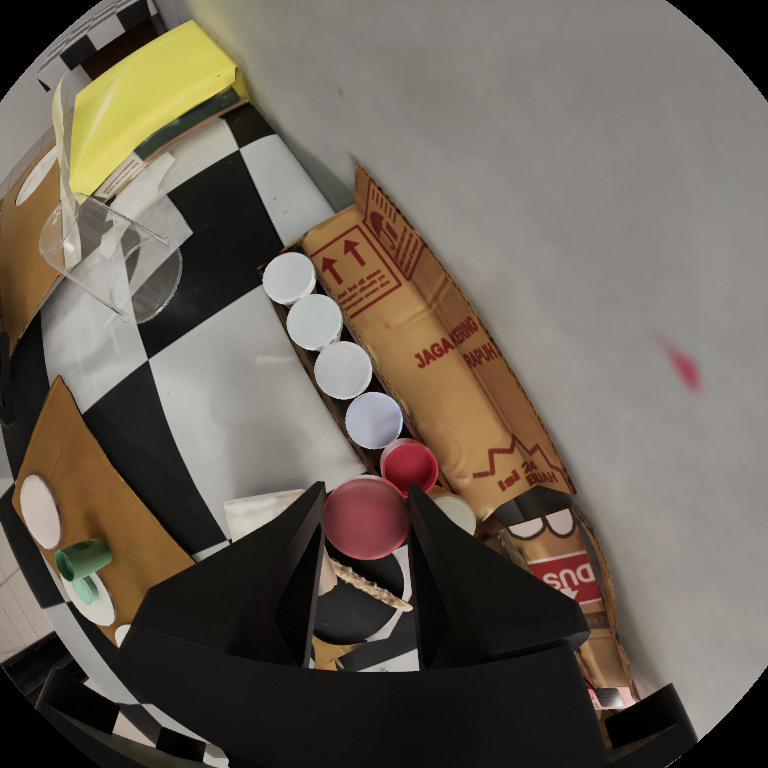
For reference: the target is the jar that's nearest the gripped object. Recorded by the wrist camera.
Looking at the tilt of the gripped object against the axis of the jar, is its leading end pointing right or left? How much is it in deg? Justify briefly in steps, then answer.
Leading end at x=366, y=514
10 mm back along its center line: x=366, y=521
If it were straight, that would be at x=366, y=523
The difference has a component of 0.1 px left
At about 2.95 px/mm, that's 0.1 / 2.95 = 0.0 mm
Its tail end leans asin(0.0 / 10) = 0° that way
Answer: 0 degrees

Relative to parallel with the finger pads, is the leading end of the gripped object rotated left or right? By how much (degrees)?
0 degrees

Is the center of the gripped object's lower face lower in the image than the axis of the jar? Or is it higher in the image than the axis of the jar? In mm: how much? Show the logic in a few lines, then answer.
Leading end at x=366, y=514, jar at x=410, y=471
Gap along the axis ≈ 25.1 mm
Pushed straight on, it lands at x=367, y=498
Its miss has a component of 26.5 px down in the image
Scale that way ≈ 2.18 px/mm
Offset = 26.5 / 2.18 = 12.2 mm
Answer: Lower, 12.2 mm

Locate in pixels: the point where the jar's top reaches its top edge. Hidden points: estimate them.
x=410, y=443

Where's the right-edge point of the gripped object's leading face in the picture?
x=407, y=514

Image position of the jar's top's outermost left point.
x=382, y=471

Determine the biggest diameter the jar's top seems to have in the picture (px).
57 px

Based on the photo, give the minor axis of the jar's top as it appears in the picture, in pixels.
54 px

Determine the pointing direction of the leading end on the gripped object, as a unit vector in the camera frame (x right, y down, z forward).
[-0.03, 0.14, 0.99]

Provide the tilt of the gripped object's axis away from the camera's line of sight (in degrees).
15 degrees
